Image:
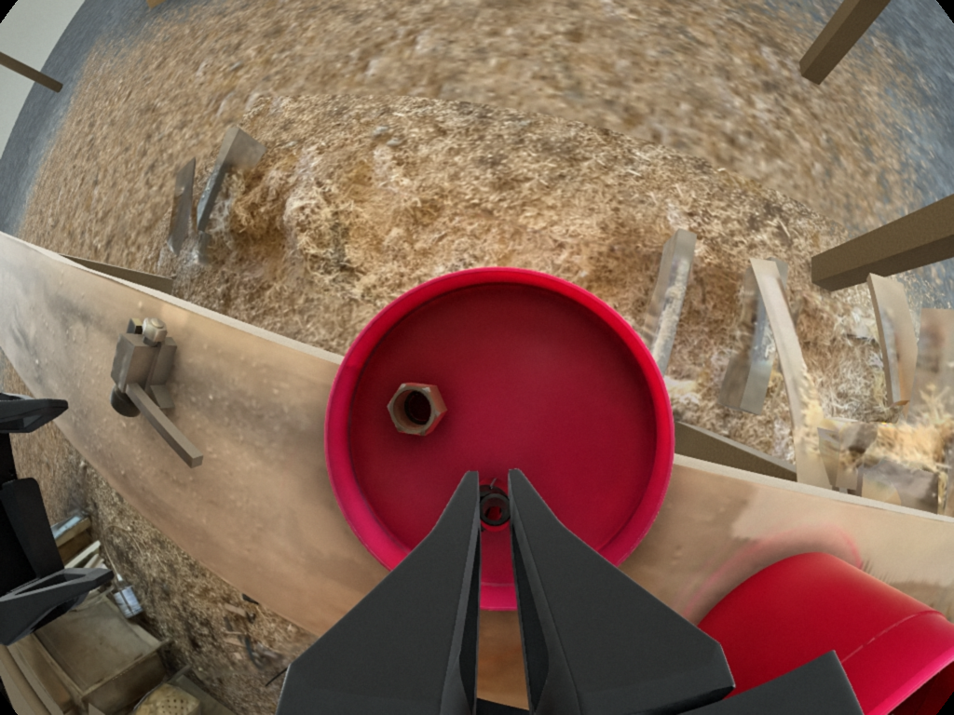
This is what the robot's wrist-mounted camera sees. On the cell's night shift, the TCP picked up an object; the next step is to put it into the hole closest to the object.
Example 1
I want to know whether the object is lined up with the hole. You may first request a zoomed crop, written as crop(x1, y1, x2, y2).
crop(440, 470, 540, 570)
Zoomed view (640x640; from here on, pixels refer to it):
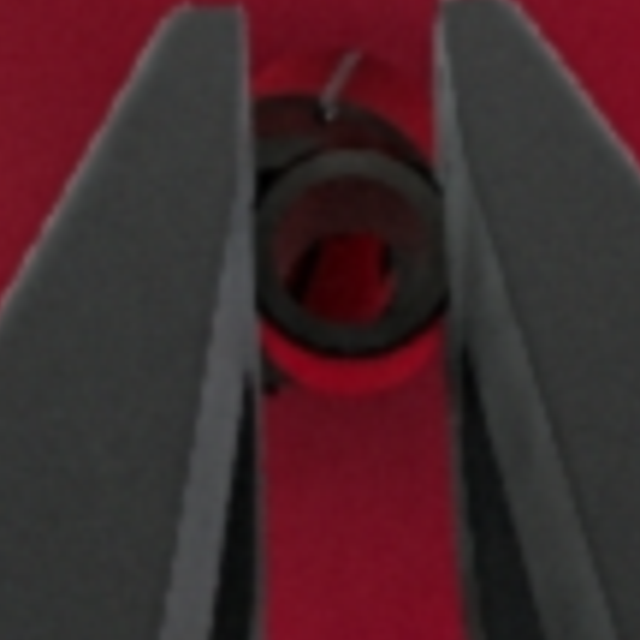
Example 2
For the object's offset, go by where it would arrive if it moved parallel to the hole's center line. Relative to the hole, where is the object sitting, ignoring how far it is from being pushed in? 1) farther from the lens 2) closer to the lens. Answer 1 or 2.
2
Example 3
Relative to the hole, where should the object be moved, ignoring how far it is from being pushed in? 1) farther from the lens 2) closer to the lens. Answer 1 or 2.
1
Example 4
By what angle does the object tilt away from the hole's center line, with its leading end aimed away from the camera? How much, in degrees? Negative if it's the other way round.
+30
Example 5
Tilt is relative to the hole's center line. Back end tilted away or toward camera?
toward
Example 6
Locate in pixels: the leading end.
(350, 297)
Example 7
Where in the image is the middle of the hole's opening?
(292, 262)
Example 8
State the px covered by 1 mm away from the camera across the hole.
18.3
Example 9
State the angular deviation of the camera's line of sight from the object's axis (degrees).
8
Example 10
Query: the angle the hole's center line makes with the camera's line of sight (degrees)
22
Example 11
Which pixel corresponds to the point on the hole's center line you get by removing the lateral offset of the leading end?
(278, 296)
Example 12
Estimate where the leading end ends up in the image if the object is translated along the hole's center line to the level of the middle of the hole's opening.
(362, 264)
